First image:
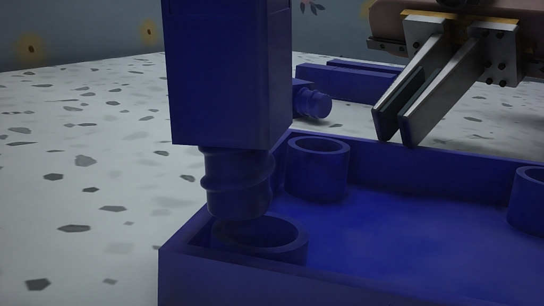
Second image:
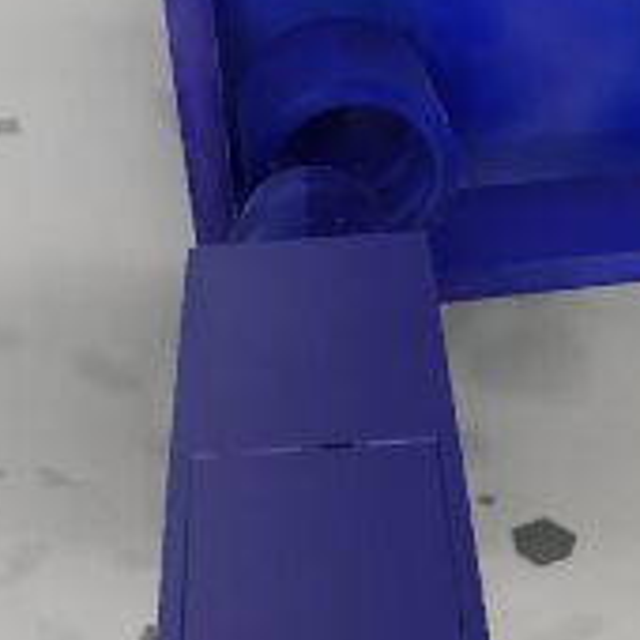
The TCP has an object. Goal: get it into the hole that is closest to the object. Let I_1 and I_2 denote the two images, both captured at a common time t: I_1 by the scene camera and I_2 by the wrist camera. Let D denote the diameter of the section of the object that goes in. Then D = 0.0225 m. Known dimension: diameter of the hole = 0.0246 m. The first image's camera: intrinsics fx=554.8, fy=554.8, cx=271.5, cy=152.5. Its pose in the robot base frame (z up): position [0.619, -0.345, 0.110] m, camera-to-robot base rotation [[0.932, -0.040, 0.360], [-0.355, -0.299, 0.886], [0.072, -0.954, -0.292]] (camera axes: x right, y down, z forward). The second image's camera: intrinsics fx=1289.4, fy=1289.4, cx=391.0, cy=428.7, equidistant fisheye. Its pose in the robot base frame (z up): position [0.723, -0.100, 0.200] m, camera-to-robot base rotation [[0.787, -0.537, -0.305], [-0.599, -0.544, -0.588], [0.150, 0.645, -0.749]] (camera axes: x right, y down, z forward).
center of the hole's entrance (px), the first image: [260, 230]
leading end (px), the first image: [239, 208]
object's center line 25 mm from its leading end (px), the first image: [236, 134]
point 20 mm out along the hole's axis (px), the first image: [265, 173]
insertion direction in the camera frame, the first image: [-0.07, 0.95, 0.29]
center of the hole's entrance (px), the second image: [353, 178]
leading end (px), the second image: [312, 222]
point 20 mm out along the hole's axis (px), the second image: [372, 248]
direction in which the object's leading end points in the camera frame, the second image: [-0.07, -0.68, 0.73]
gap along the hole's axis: 8 mm
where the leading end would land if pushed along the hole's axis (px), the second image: [307, 196]
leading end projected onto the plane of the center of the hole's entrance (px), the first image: [237, 229]

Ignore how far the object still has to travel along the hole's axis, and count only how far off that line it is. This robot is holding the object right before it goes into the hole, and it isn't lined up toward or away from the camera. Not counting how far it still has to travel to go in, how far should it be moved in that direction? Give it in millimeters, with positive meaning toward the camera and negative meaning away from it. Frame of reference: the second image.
+1 mm

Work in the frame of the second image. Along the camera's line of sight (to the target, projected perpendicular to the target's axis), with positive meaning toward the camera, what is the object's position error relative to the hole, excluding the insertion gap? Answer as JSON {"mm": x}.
{"mm": -1}

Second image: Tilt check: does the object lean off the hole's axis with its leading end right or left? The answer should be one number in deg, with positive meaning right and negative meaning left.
5

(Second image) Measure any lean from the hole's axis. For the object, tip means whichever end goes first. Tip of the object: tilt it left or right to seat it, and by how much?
Left by 5°

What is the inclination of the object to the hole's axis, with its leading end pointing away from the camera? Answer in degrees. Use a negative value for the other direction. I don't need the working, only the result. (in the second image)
-2

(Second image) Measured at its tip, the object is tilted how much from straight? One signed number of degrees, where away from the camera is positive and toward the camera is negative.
-2°
